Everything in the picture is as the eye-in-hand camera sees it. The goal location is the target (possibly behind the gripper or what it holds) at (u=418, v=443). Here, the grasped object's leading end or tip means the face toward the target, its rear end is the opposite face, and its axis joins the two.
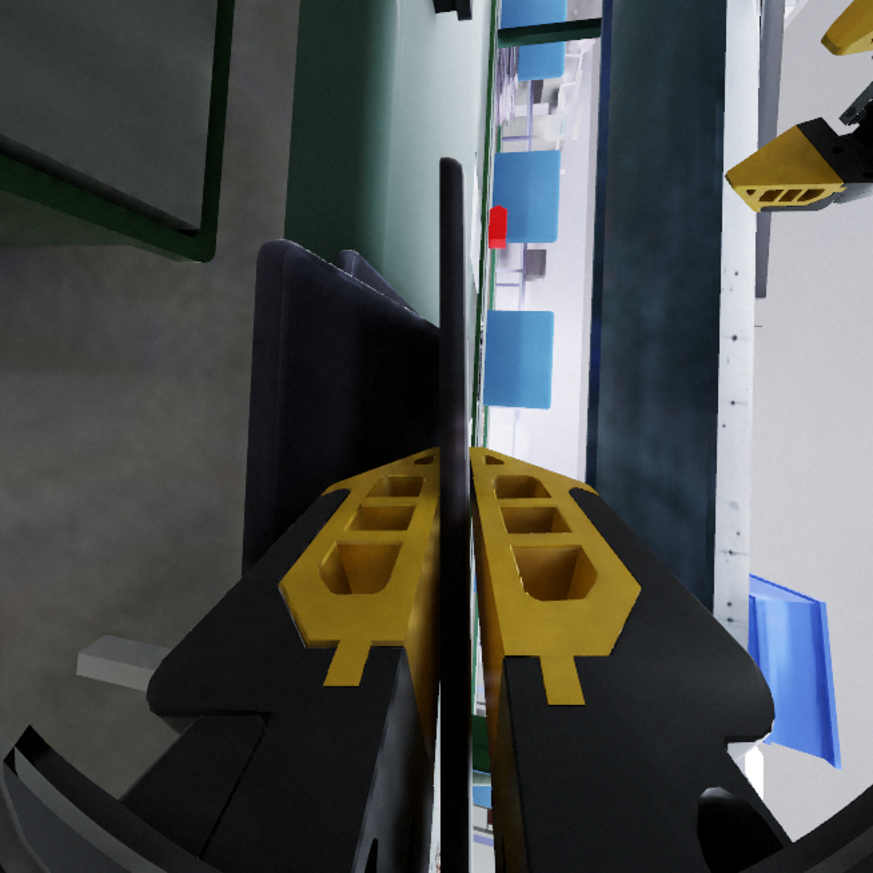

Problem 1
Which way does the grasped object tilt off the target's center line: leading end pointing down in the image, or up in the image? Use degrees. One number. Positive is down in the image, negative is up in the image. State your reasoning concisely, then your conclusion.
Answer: Leading end at x=452, y=425
10 mm back along its center line: x=469, y=425
If it were straight, that would be at x=469, y=426
The difference has a component of 1.4 px up in the image
At about 1.7 px/mm, that's 1.4 / 1.7 = 0.8 mm
Its rear end leans asin(0.8 / 10) = 5° that way, so its leading end points down in the image
Answer: 5

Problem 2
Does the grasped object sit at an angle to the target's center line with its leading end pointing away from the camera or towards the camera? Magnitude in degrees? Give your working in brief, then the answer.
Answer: If it were straight, the grasped object would be seen about 82° from end-on
It's seen about 89° from end-on
Its rear end leans 89 - 82 = 7° away from the camera, so its leading end points towards the camera
Answer: towards, 7 degrees

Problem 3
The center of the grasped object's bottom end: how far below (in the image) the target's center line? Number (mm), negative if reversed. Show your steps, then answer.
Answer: Leading end at x=452, y=425, target at x=418, y=443
Gap along the axis ≈ 20.2 mm
Pushed straight on, it lands at x=420, y=422
Its miss has a component of 21.1 px up in the image
Scale that way ≈ 1.69 px/mm
Offset = 21.1 / 1.69 = 12.5 mm
Answer: -12.5

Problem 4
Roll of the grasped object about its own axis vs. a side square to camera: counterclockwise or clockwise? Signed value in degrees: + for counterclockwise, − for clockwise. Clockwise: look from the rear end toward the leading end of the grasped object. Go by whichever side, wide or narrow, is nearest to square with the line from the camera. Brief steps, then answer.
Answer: Across its leading end, its midline runs from x=452, y=299 to x=453, y=563
Square to the camera, that would run from x=452, y=304 to x=453, y=571
So it's rolled about 6° counterclockwise
Answer: 6

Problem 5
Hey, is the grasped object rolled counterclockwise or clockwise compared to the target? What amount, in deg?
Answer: clockwise, 5 degrees
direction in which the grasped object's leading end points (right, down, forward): [-1.00, 0.01, 0.01]
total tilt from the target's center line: 8 degrees
